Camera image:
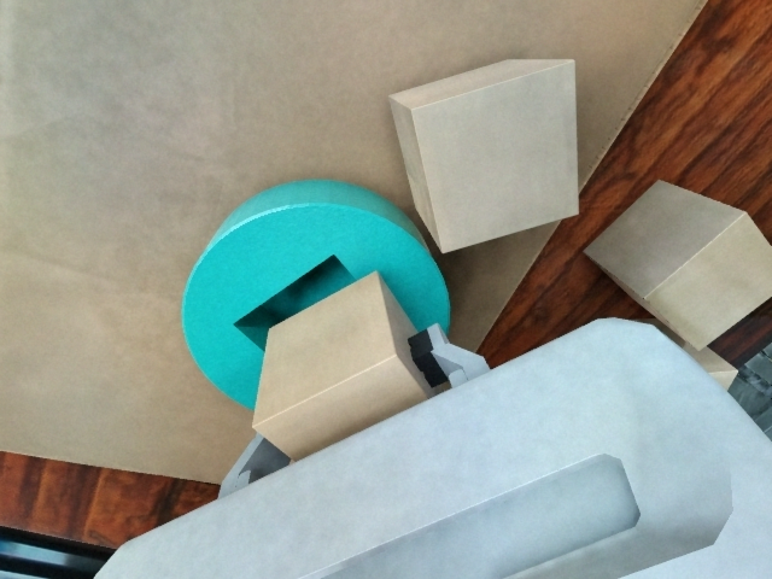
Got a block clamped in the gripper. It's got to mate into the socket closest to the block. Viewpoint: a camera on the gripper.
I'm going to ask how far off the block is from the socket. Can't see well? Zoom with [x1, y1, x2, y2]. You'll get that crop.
[240, 140, 600, 500]
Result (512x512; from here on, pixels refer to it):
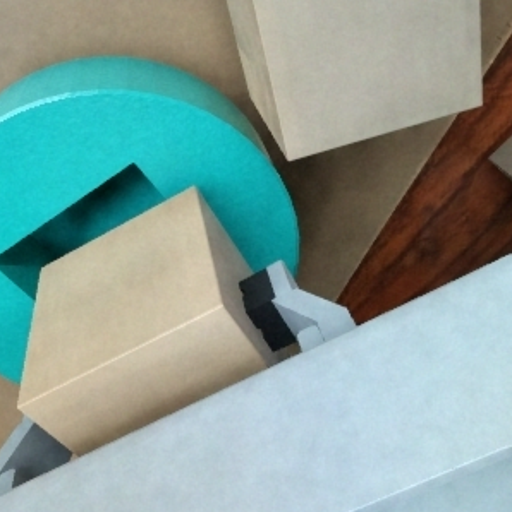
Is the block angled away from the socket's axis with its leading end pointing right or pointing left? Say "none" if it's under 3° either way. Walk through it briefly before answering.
Leading end at (161, 282)
50 mm back along its center line: (173, 394)
If it were straight, that would be at (169, 387)
The difference has a component of 4.4 px right
At about 3.52 px/mm, that's 4.4 / 3.52 = 1.2 mm
Its tail end leans asin(1.2 / 50) = 1° that way, so its leading end points left
Answer: none
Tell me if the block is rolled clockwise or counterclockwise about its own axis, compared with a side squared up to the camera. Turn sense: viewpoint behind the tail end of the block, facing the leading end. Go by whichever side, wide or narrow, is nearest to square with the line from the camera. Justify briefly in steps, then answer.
Across its leading end, its midline runs from (90, 319) to (235, 244)
Square to the camera, that would run from (75, 293) to (244, 272)
So it's rolled about 26° counterclockwise
Answer: counterclockwise
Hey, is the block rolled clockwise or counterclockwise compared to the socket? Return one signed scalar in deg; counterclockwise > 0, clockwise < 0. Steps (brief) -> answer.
Across its leading end, its midline runs from (90, 319) to (235, 244)
Matched to the socket, that would run from (95, 323) to (231, 239)
So it's rolled about 5° clockwise
Answer: -5
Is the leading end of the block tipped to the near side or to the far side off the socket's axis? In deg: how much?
near side, 3°
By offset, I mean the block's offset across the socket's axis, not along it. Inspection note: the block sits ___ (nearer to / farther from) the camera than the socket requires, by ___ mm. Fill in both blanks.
Farther from, 3.0 mm
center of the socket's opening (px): (116, 271)
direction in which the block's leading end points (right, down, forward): [-0.14, -0.54, 0.83]
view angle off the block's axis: 40°
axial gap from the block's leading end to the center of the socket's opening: 4.0 mm
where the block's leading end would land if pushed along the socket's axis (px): (160, 276)
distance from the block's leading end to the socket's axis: 15.9 mm
